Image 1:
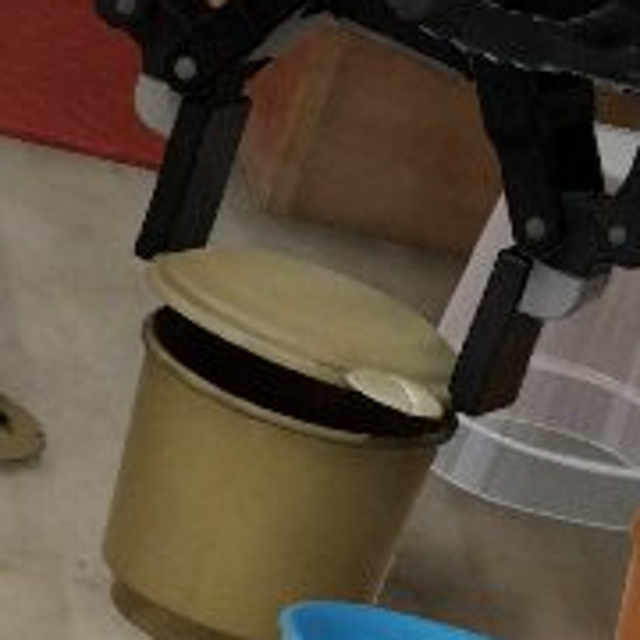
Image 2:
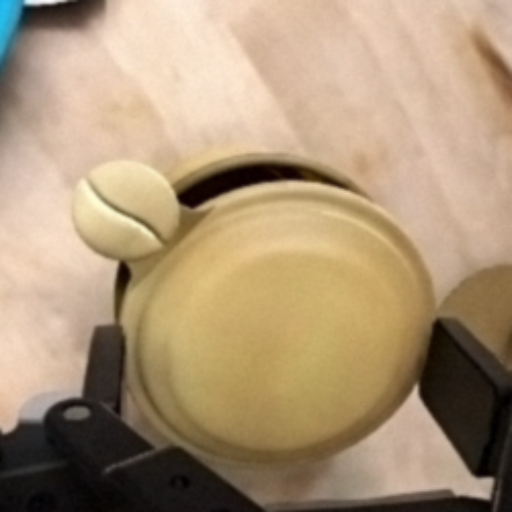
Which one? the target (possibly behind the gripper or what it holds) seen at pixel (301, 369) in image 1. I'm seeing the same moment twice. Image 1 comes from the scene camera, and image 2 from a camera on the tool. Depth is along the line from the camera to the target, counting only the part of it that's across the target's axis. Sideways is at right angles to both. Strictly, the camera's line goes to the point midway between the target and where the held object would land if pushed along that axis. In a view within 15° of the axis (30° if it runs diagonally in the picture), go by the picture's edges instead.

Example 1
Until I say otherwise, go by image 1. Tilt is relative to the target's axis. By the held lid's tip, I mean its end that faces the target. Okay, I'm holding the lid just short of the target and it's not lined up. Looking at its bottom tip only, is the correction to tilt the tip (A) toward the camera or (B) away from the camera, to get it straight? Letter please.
B
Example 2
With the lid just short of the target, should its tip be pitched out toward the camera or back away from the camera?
Back away from the camera
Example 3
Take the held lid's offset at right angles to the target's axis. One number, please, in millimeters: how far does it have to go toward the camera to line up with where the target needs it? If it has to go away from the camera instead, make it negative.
+6.5 mm
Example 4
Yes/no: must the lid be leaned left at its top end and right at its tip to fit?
yes
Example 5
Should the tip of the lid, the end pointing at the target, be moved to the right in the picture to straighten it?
Yes
